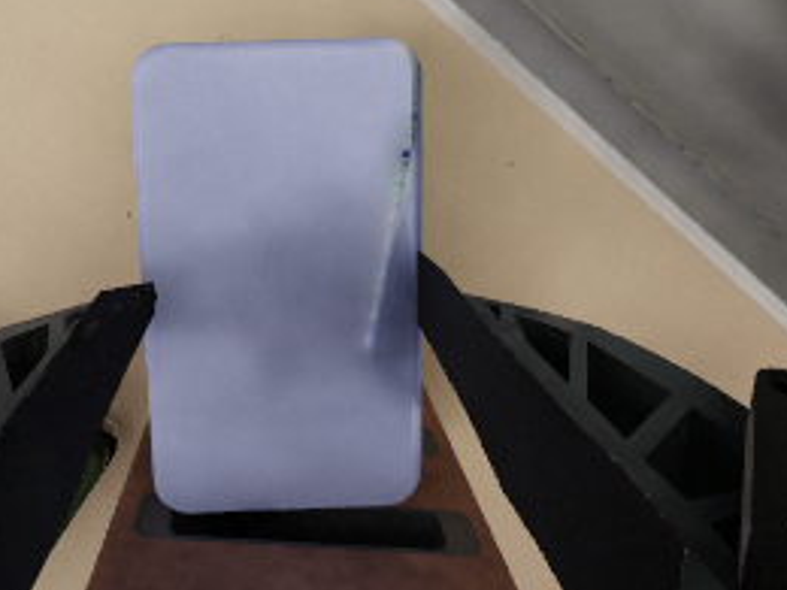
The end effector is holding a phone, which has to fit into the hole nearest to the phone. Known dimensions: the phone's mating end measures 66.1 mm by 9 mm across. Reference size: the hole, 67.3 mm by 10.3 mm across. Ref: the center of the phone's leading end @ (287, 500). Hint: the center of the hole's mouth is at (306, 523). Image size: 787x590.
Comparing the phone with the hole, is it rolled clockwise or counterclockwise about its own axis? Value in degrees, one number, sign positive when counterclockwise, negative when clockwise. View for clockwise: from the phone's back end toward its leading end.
1
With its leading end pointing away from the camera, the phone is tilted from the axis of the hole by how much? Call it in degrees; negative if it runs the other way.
-2
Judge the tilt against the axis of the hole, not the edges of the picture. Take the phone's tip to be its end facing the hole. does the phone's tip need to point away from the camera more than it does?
yes
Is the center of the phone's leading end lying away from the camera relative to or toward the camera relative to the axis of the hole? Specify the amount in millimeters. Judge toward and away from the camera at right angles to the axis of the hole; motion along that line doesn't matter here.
Away, 3.6 mm
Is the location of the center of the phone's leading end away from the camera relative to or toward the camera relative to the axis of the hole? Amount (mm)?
Away, 3.6 mm
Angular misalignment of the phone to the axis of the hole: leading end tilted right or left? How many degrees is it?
Right, 5 degrees
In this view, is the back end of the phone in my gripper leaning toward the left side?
Yes
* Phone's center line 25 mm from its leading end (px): (285, 407)
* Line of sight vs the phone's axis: 49 degrees
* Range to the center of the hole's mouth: 15.5 cm
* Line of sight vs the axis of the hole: 45 degrees
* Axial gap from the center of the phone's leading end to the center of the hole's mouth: 2.3 mm
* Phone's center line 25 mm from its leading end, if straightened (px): (294, 411)
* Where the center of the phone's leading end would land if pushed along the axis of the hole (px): (287, 508)
